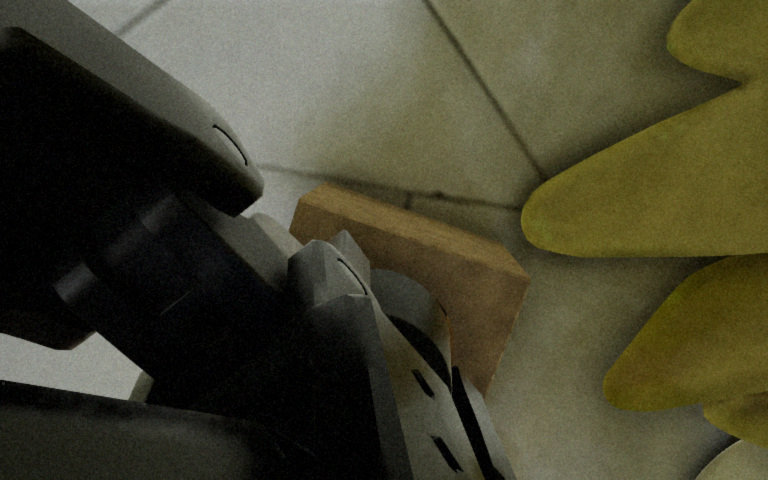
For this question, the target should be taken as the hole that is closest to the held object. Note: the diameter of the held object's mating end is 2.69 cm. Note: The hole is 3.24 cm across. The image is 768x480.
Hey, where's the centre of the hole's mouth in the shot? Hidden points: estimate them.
[375, 347]
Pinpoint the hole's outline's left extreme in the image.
[296, 335]
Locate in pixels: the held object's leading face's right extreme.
[448, 350]
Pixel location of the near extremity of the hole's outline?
[387, 270]
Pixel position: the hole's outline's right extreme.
[453, 359]
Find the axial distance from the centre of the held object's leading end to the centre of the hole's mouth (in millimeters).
16 mm
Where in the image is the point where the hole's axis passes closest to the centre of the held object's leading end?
[371, 373]
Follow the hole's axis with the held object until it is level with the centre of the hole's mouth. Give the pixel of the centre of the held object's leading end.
[378, 316]
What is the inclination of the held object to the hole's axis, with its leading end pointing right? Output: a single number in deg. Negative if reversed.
0
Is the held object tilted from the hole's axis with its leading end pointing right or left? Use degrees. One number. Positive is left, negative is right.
0
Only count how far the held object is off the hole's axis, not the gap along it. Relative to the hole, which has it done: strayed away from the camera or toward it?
toward
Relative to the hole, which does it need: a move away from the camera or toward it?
away
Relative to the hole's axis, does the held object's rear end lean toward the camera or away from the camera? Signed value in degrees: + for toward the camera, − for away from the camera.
-5
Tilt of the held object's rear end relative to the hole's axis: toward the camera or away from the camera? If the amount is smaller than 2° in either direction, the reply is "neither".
Away
